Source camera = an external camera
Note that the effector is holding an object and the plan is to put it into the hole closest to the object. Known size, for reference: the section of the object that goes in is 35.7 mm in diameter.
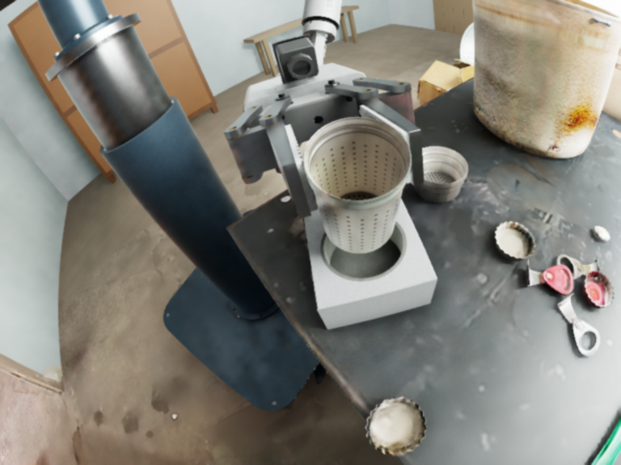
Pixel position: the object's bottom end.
[359, 221]
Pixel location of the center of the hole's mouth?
[363, 242]
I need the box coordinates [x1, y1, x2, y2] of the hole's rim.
[323, 212, 403, 278]
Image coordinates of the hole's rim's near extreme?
[368, 277]
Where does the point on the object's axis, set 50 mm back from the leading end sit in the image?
[357, 160]
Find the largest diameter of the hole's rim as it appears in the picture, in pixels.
80 px
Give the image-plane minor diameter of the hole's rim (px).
65 px
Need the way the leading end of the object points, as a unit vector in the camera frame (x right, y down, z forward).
[0.16, 0.40, 0.90]
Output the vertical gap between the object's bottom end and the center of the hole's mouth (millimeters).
8.3 mm
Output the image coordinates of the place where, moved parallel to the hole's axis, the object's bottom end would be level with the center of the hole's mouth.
[360, 231]
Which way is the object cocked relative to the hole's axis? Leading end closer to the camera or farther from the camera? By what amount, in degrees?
farther, 15°
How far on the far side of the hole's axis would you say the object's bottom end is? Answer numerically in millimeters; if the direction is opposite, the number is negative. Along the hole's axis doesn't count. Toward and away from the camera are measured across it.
7.7
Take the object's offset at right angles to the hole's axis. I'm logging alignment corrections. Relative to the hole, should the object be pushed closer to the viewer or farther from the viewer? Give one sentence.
It should be pushed closer to the viewer.
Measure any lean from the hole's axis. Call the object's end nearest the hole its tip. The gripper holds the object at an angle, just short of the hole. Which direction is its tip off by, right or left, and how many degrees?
Left, 3 degrees
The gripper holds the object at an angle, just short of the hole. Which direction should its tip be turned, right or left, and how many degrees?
Right, 3 degrees
